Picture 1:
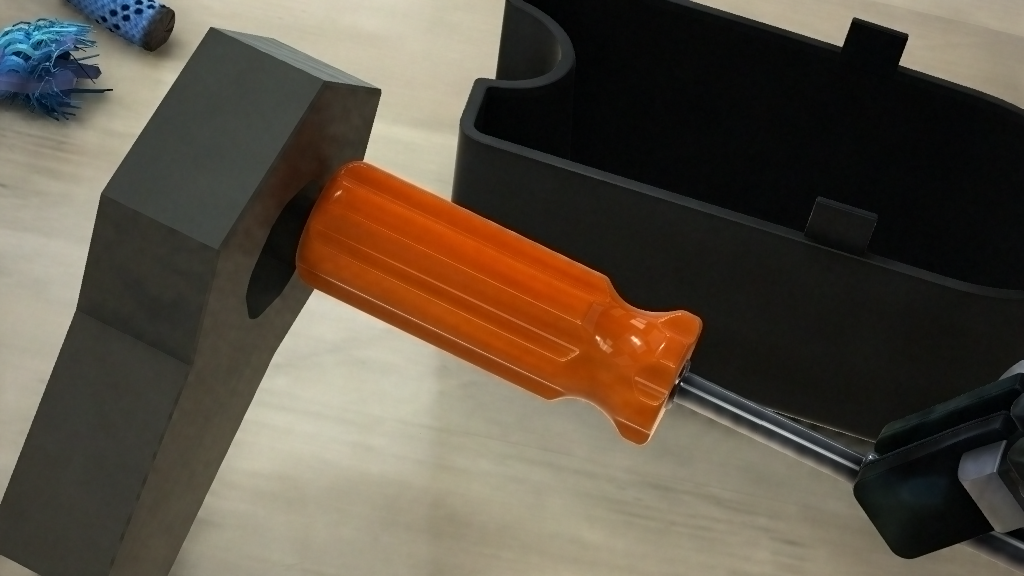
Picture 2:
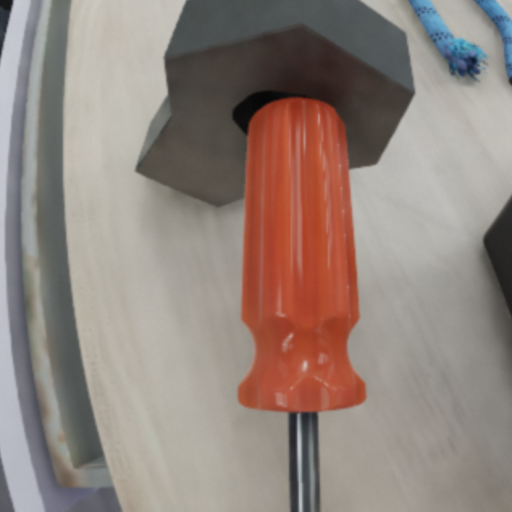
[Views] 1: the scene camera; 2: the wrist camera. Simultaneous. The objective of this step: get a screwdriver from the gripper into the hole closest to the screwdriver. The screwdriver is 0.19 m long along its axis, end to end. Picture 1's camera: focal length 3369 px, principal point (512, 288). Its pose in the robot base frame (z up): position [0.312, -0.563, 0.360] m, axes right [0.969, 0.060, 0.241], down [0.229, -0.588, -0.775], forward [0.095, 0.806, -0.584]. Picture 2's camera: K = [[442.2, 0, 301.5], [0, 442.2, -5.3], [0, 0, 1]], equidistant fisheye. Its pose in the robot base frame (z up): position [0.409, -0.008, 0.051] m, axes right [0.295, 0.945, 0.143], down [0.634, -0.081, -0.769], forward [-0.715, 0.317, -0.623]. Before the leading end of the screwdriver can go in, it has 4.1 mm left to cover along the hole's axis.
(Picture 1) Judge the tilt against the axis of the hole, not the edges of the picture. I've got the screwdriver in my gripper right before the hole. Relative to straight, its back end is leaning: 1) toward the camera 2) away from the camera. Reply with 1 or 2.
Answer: 2

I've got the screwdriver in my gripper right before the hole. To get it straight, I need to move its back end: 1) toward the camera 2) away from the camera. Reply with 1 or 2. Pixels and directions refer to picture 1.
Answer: 1

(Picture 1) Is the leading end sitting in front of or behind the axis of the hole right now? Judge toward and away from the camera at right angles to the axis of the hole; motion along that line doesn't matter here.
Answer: In front

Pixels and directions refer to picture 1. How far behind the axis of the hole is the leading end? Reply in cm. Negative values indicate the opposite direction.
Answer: -0.3
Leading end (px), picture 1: (317, 214)
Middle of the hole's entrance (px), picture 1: (283, 249)
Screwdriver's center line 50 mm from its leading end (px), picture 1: (526, 313)
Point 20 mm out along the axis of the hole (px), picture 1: (364, 288)
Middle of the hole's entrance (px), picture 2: (282, 121)
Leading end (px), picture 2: (296, 116)
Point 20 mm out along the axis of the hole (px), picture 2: (276, 173)
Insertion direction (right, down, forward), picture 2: [0.06, -0.62, 0.78]
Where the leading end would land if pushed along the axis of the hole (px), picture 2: (297, 106)
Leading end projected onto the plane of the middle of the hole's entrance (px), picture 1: (300, 206)

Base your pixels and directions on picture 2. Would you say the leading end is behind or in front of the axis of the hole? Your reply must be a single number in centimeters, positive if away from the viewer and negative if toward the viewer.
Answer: -0.9
